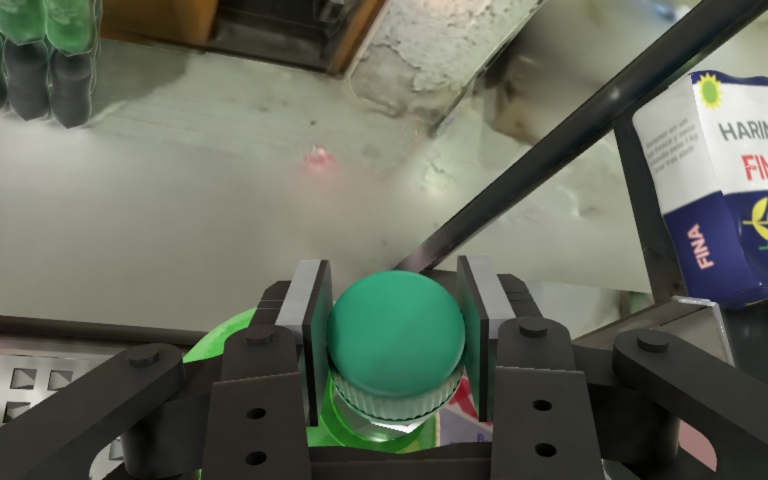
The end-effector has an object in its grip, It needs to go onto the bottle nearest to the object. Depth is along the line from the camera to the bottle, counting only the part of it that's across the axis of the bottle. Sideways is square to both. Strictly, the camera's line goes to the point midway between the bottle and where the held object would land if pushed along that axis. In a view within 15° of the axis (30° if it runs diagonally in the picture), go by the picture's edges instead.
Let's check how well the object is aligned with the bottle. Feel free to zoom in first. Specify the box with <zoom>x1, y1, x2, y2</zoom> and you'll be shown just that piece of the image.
<zoom>270, 230, 520, 480</zoom>
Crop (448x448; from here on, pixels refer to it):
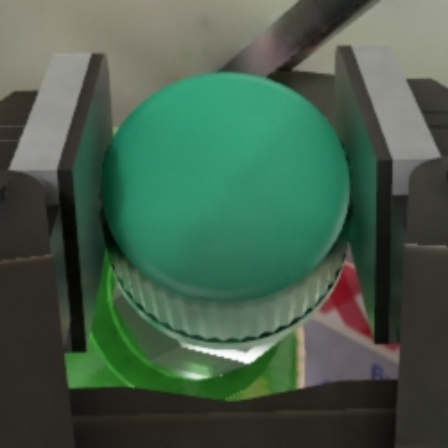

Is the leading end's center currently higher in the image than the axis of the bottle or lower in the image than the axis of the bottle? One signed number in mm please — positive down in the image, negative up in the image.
-5

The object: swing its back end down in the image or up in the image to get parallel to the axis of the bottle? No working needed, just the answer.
down

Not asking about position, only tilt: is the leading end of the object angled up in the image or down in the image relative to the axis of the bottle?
down

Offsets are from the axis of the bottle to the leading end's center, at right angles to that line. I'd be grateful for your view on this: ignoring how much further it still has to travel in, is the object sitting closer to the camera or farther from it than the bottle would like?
closer

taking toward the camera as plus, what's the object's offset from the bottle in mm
+4 mm

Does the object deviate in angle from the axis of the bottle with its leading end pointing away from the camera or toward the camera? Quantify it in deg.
away, 17.8°

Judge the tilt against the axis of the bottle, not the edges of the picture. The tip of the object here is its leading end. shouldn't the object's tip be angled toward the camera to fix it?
yes

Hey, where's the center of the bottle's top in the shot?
(228, 269)

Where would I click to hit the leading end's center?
(226, 230)

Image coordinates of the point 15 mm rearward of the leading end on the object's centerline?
(225, 183)

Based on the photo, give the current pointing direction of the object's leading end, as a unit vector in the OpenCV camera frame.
[0.03, 0.53, 0.85]

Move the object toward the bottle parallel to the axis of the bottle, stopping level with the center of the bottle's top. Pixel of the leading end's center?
(191, 252)

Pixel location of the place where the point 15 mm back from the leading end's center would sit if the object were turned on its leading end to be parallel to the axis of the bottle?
(277, 198)
